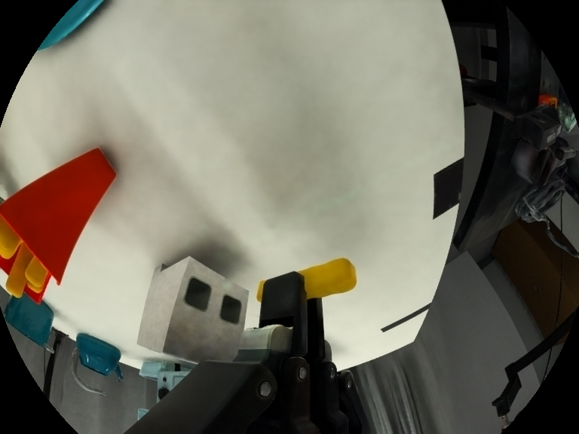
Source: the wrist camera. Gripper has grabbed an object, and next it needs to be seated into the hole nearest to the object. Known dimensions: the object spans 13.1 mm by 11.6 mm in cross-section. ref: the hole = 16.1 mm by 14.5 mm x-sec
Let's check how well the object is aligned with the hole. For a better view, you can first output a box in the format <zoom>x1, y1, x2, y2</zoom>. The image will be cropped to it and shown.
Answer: <zoom>210, 220, 370, 380</zoom>
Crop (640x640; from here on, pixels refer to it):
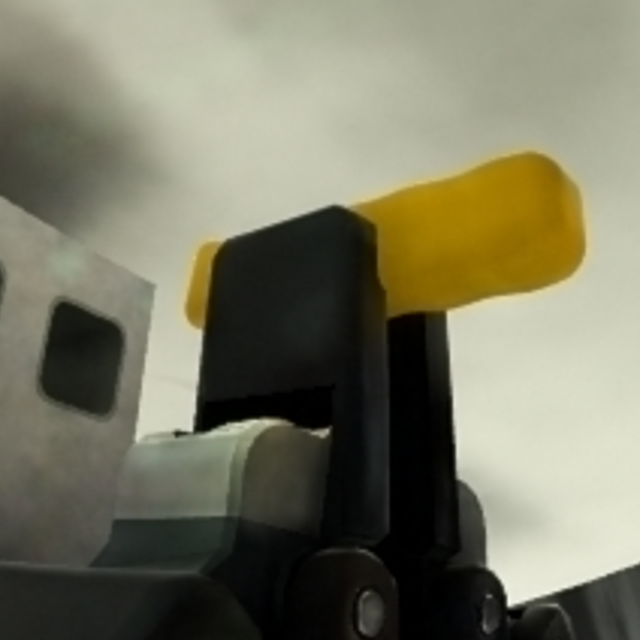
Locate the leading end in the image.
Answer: [207, 296]
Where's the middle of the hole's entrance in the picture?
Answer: [83, 359]
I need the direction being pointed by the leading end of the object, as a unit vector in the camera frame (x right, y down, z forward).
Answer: [-0.80, 0.36, 0.48]
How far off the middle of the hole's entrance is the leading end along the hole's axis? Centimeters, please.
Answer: 2.49 cm
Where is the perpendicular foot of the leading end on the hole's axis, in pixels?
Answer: [203, 337]
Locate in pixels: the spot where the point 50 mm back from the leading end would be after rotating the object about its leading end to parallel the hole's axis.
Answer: [554, 196]
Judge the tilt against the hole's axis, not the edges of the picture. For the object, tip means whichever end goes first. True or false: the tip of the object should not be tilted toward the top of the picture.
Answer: True
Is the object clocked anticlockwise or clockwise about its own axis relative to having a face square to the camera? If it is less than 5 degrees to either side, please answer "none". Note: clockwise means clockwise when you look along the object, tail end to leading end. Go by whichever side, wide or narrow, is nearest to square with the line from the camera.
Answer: Clockwise
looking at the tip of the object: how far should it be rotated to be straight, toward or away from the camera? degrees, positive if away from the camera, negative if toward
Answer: -2°
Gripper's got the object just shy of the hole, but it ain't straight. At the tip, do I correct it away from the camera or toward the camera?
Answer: Toward
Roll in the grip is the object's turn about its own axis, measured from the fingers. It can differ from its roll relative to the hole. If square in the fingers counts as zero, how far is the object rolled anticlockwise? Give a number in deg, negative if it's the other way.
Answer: -2
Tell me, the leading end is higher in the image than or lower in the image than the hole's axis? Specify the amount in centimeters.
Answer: Higher, 0.54 cm
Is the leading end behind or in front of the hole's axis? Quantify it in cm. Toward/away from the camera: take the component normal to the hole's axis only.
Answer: Behind, 0.30 cm
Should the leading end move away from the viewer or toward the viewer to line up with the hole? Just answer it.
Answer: Toward
